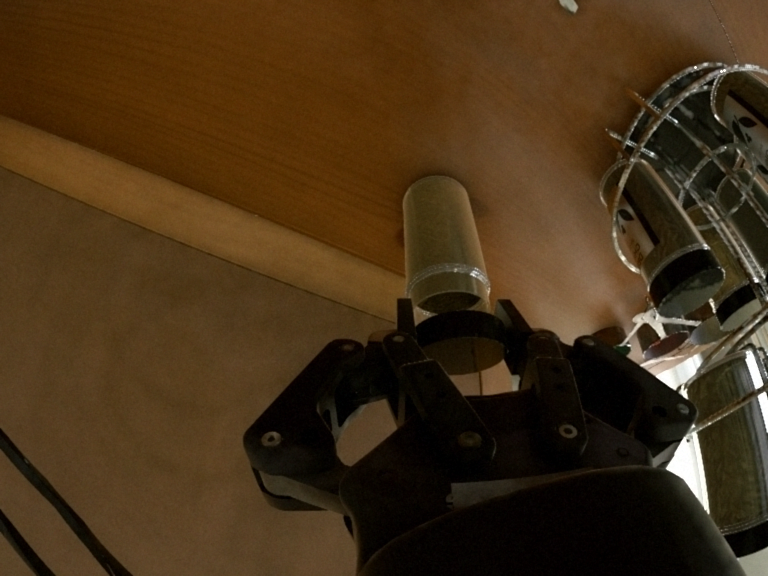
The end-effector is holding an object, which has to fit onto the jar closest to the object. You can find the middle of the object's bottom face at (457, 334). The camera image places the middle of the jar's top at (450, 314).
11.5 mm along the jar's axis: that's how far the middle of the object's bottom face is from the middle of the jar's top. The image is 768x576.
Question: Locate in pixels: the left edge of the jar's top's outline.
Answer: (409, 319)
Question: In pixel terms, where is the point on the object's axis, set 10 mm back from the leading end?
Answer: (459, 354)
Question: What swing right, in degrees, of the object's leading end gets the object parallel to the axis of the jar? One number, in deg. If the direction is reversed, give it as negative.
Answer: -0.8
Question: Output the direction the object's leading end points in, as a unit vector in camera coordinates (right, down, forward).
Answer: [0.02, -0.81, 0.58]
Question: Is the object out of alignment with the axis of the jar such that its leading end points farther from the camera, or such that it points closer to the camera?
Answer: closer
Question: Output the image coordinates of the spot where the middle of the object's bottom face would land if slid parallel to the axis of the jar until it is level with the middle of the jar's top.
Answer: (455, 314)
